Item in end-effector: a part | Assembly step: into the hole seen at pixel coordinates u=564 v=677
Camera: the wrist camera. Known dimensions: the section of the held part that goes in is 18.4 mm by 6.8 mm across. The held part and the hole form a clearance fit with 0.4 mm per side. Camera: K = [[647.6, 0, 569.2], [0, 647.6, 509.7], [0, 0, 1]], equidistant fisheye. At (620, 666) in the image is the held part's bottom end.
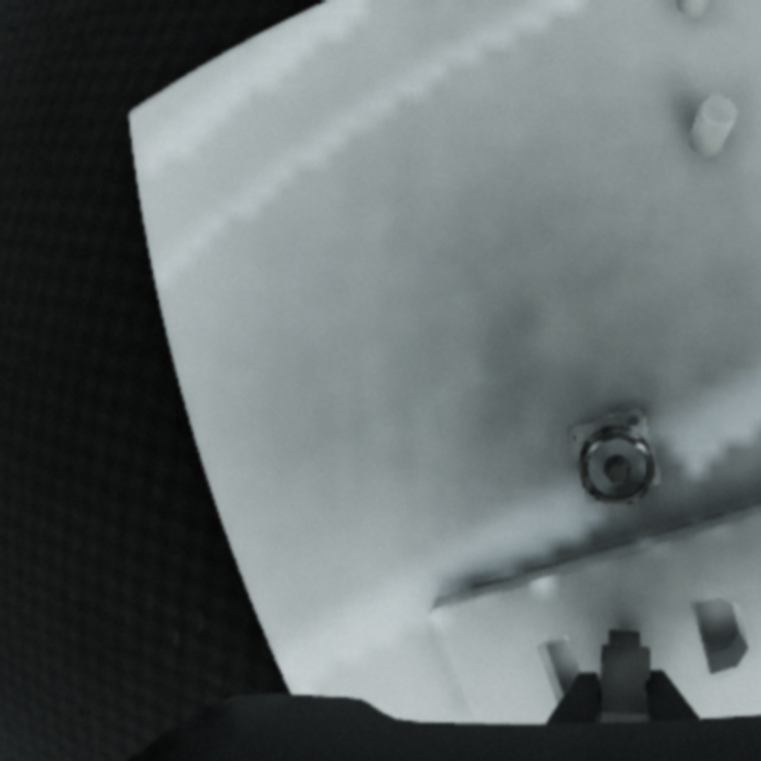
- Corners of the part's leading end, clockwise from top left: (608, 629), (639, 631), (631, 700), (602, 698)
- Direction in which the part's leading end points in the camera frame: [0.05, -0.30, 0.95]
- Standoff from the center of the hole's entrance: 0.15 cm
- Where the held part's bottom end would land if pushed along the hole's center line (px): (620, 663)
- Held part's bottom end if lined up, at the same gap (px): (564, 680)

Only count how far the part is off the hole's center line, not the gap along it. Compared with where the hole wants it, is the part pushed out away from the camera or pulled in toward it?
Pulled in

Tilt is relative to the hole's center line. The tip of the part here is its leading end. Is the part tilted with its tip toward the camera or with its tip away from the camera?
It's tilted 7° with its tip toward the camera.

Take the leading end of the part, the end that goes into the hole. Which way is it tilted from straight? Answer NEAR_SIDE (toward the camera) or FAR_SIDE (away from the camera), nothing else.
NEAR_SIDE

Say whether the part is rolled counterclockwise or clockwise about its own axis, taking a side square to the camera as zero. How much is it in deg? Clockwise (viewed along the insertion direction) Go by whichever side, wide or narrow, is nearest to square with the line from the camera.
Clockwise, 7°

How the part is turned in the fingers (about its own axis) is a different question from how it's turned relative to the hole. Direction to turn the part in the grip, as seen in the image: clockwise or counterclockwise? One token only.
counterclockwise

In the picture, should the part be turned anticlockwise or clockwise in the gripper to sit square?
anticlockwise

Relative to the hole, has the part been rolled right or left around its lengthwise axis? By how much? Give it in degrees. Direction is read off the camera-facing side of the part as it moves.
Right, 21°
